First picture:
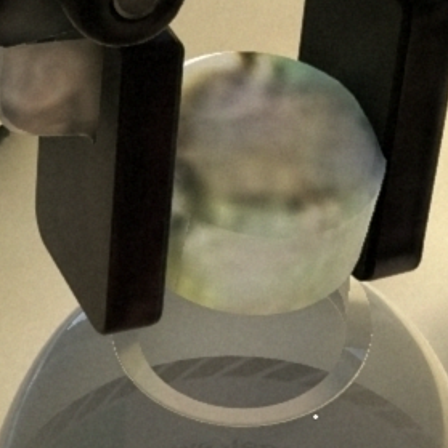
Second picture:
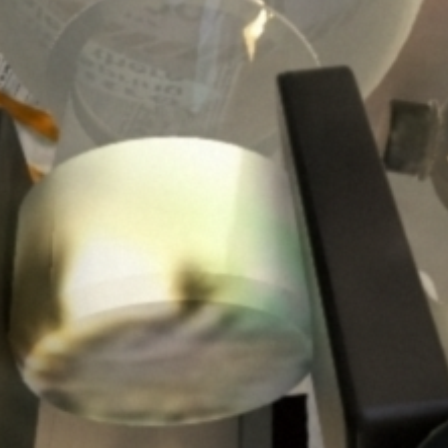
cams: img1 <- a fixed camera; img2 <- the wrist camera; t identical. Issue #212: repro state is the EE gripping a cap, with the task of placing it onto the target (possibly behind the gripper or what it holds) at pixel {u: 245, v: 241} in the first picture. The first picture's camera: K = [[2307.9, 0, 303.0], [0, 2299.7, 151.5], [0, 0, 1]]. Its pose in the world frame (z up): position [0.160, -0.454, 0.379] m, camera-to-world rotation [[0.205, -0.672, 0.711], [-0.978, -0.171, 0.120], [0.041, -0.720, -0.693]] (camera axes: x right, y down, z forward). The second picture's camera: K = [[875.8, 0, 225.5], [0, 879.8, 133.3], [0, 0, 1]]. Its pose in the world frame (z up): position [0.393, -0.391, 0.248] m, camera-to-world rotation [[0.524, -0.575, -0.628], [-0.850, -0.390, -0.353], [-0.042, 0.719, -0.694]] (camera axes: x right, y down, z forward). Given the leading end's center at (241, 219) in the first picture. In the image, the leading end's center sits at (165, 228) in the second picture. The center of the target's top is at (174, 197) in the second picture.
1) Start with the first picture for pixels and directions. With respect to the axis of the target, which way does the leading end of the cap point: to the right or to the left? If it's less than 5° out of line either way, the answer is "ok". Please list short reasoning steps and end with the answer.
Leading end at (241, 219)
10 mm back along its center line: (256, 157)
If it were straight, that would be at (243, 153)
The difference has a component of 13.2 px to the right
At about 9.38 px/mm, that's 13.2 / 9.38 = 1.4 mm
Its back end leans asin(1.4 / 10) = 8° that way, so its leading end points to the left
=> left

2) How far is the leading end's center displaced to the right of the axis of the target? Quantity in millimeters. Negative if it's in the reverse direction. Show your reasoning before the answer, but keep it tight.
Leading end at (241, 219), target at (245, 241)
Gap along the axis ≈ 3.8 mm
Pushed straight on, it lands at (240, 242)
Its miss has a component of 4.2 px to the left
Scale that way ≈ 9.02 px/mm
Offset = 4.2 / 9.02 = 0.5 mm
=> -0.5

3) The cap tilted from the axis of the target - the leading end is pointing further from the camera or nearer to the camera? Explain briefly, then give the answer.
Leading end at (241, 219)
10 mm back along its center line: (256, 157)
If it were straight, that would be at (243, 153)
The difference has a component of 2.6 px nearer to the camera
At about 6.49 px/mm, that's 2.6 / 6.49 = 0.4 mm
Its back end leans asin(0.4 / 10) = 2° that way, so its leading end points further from the camera
=> further

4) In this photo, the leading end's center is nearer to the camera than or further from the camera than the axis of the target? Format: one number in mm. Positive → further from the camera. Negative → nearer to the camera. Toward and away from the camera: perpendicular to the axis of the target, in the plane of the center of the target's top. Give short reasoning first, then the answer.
The first picture: leading end at (241, 219), target at (245, 241)
The second picture: leading end at (165, 228), target at (174, 197)
Let g be the gap along the axis, d the offset away from the first picture's camera, and s the offset to the right in the first picture
s ≈ -0.5 mm
In the first picture it looks 2.4 mm out along the axis: 0.69 g + 0.72 d = 2.4
In the second picture it looks 3.0 mm out along the axis: 0.77 g - 0.62 d + 0.15 s = 3.0
Solving: g = 3.8 mm, d = -0.3 mm
=> -0.3

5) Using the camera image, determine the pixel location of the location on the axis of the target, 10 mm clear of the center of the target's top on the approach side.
(247, 177)

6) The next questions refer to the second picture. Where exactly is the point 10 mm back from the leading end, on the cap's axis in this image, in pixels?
(169, 326)

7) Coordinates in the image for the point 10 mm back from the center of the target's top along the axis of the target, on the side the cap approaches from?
(164, 284)

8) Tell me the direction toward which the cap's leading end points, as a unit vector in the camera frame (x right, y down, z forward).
[-0.08, -0.77, 0.63]

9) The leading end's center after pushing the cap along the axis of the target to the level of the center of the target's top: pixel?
(168, 197)

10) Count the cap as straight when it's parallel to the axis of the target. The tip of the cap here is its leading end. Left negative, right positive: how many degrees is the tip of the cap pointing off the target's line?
-7°

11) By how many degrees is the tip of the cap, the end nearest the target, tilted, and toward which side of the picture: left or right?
7° to the left
